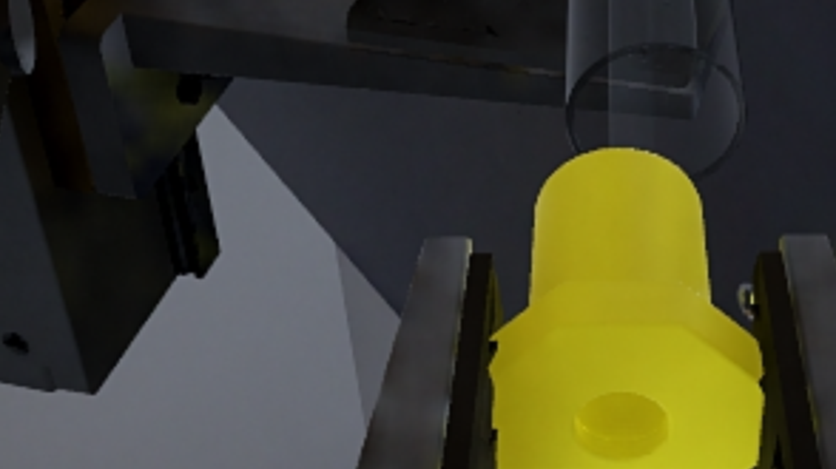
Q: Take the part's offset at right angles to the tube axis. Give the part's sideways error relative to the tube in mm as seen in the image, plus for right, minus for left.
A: -4.1 mm

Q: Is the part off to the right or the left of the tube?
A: It's off to the left.
